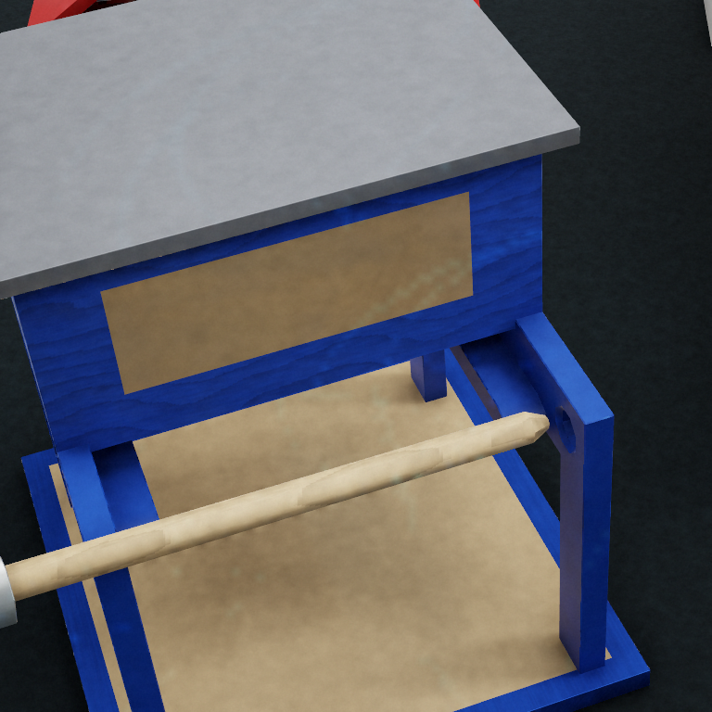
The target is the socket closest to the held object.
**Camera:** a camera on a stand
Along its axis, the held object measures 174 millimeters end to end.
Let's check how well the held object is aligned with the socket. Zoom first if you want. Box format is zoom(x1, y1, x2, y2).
zoom(430, 350, 620, 540)
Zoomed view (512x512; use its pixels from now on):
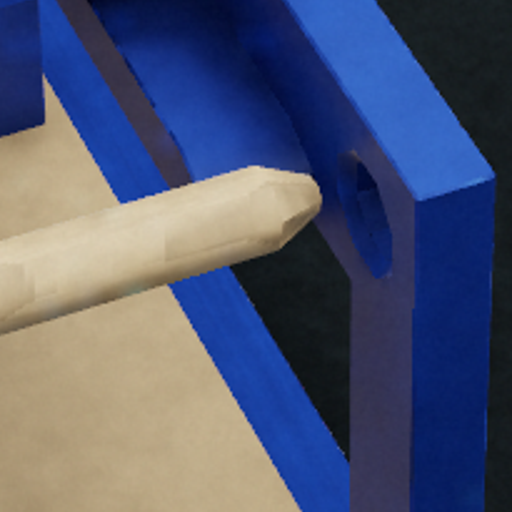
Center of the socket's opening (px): (366, 213)
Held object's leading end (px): (313, 193)
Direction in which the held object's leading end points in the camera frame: [0.89, -0.24, 0.38]
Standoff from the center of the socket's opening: 3.2 mm
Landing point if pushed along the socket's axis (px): (344, 183)
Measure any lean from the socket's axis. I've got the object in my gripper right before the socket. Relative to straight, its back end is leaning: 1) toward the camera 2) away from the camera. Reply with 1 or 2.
1
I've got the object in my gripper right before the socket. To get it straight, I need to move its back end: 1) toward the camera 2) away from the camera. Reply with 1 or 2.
2
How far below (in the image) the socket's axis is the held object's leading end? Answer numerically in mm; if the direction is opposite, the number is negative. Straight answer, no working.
-3.2
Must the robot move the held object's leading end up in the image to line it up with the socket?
No
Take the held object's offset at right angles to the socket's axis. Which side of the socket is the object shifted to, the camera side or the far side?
The far side, 3.5 mm.
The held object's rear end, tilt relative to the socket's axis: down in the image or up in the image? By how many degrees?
0 degrees
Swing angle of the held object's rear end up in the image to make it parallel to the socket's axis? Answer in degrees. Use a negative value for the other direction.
0
